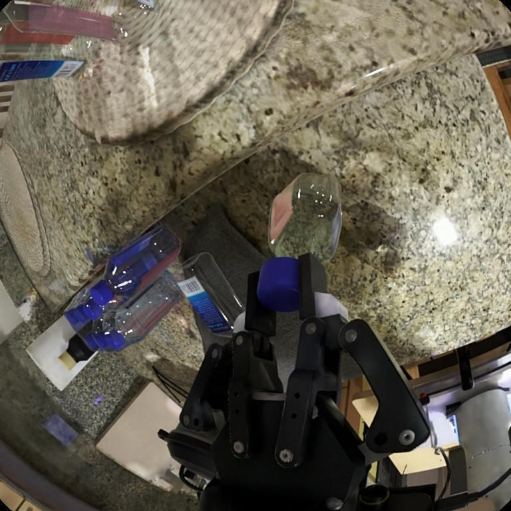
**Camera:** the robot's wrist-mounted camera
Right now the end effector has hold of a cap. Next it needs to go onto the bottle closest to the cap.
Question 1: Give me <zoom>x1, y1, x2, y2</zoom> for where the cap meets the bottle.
<zoom>230, 210, 350, 330</zoom>
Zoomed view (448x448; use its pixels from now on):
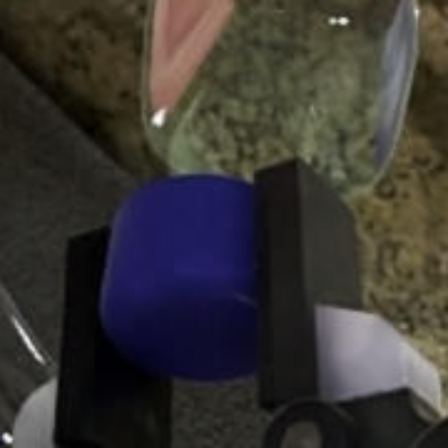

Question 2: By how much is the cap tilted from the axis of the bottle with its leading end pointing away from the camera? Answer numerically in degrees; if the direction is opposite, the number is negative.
-16.8

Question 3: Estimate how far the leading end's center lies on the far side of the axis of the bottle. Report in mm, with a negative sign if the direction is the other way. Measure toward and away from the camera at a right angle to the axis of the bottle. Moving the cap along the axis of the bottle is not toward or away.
1.9

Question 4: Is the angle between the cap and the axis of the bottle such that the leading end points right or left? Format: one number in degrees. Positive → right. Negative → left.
-12.6

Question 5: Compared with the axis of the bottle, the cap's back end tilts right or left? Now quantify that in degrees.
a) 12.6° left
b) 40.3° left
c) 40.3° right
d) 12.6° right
d
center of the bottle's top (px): x=236, y=167
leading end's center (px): x=209, y=237
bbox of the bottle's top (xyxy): [168, 101, 306, 228]
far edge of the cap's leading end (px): x=182, y=288
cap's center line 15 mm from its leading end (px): x=200, y=314
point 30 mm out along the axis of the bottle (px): x=199, y=255
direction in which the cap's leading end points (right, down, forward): [0.17, -0.73, 0.66]
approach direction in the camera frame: [0.32, -0.45, 0.83]
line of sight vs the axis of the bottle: 29.1°
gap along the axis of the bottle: 21.6 mm
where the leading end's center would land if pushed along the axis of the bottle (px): x=235, y=176
